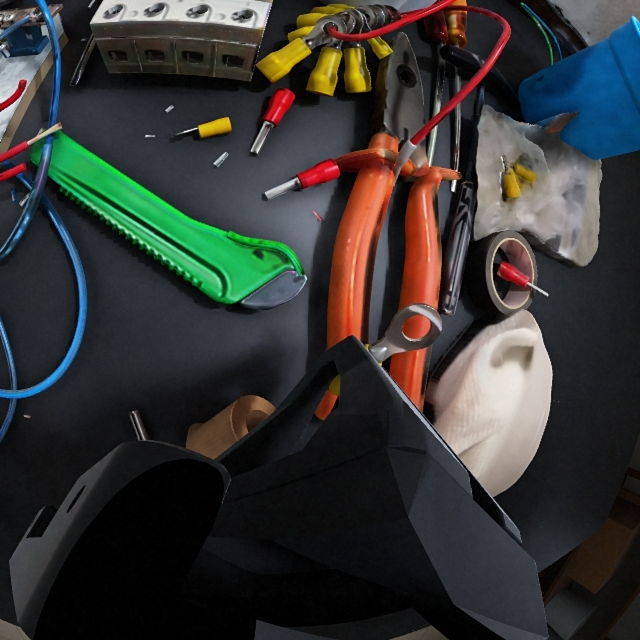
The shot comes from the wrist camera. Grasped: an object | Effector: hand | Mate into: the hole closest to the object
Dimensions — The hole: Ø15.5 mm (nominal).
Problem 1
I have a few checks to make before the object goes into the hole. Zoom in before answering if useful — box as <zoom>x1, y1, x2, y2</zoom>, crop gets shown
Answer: <zoom>160, 240, 430, 510</zoom>
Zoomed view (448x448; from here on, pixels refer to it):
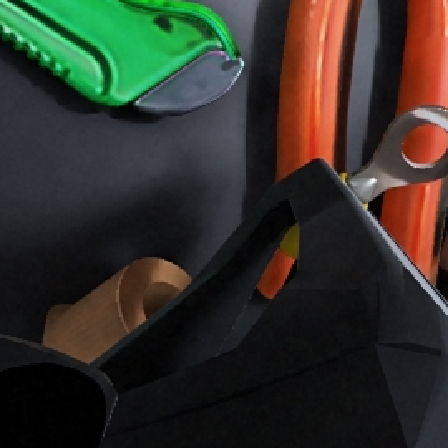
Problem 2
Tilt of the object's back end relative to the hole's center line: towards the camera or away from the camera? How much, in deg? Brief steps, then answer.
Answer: If it were straight, the object would be seen about 61° from end-on
It's seen about 64° from end-on
Its back end leans 64 - 61 = 3° away from the camera, so its leading end points towards the camera
Final answer: Away, 3°
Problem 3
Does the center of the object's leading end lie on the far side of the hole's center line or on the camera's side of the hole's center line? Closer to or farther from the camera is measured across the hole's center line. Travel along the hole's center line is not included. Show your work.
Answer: Leading end at [285, 235], hole at [169, 311]
Gap along the axis ≈ 31.7 mm
Pushed straight in, it lands at [190, 294]
Its miss has a component of 27.2 px away from the camera
Scale that way ≈ 2.74 px/mm
Offset = 27.2 / 2.74 = 9.9 mm
Final answer: Far side
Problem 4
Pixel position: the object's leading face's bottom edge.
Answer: [299, 258]
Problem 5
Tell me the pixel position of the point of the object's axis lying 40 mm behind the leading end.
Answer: [441, 134]
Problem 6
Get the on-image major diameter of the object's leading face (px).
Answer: 56 px
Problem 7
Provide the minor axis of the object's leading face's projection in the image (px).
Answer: 25 px
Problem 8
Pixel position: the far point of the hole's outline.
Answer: [188, 300]
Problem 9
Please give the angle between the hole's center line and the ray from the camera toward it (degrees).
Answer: 47°
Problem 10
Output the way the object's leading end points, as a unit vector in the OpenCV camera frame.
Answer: [-0.75, 0.55, 0.37]
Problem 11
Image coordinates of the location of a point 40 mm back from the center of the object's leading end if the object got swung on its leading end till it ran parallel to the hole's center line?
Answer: [438, 132]
